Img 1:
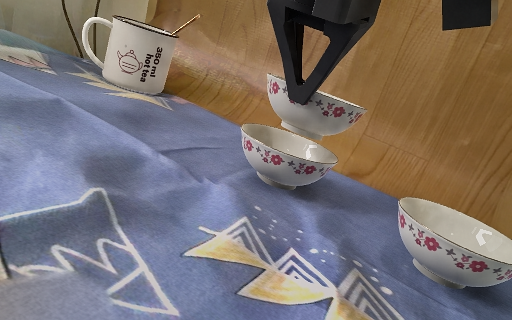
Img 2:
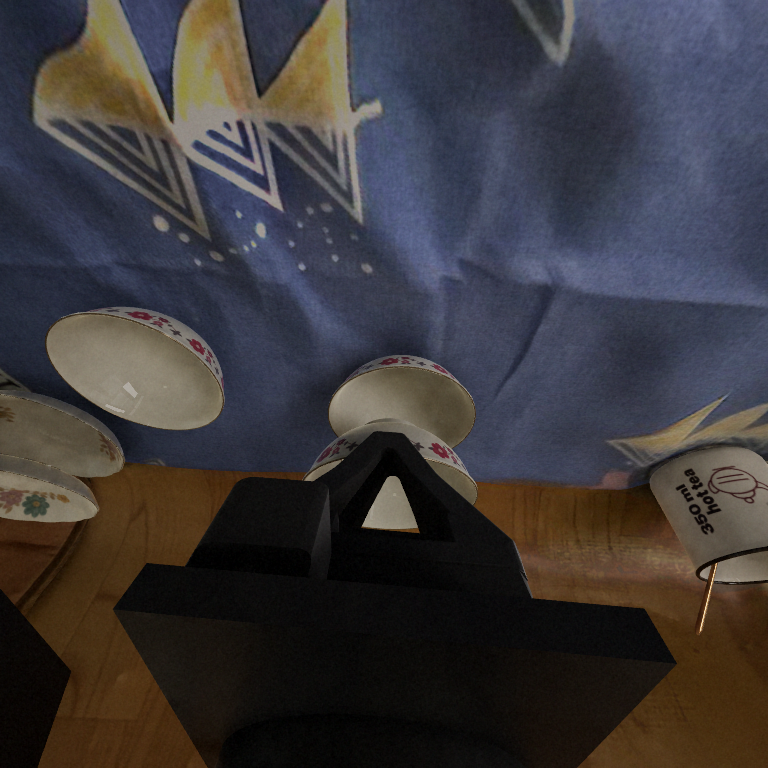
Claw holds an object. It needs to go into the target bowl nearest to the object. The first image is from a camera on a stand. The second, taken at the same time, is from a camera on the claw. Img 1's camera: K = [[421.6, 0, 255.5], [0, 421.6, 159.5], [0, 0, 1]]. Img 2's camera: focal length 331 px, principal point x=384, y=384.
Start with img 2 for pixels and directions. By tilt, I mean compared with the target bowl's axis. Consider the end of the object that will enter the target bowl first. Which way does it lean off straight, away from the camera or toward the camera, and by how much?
Toward the camera, 3.1°
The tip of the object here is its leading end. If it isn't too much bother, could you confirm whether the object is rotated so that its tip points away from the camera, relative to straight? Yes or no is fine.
No
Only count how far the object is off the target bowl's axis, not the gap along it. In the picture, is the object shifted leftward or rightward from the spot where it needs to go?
It's shifted leftward.
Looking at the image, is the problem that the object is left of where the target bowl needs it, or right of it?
It's left of it.
